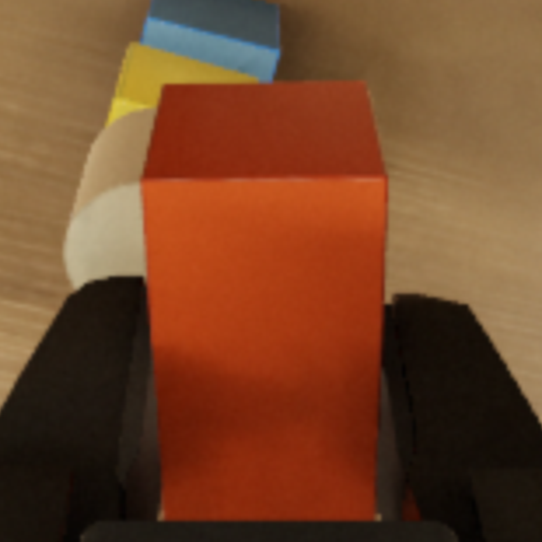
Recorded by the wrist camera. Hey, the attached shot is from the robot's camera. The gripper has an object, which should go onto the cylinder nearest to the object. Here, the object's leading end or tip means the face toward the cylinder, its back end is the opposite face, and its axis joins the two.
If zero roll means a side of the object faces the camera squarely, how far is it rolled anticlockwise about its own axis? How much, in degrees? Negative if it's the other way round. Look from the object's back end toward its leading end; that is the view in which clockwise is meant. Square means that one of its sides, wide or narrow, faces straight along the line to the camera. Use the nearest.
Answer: -1
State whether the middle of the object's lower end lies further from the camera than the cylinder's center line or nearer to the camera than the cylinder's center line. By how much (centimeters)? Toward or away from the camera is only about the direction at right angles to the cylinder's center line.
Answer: nearer, 1.2 cm
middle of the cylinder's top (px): x=149, y=259
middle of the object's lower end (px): x=266, y=265
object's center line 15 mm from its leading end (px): x=267, y=323
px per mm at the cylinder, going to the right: 5.9
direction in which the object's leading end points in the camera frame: [0.00, -0.42, 0.91]
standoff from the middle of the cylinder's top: 1.7 cm
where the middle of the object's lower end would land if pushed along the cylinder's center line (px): x=265, y=209
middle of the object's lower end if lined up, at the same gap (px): x=139, y=317
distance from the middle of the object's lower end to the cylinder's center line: 2.2 cm
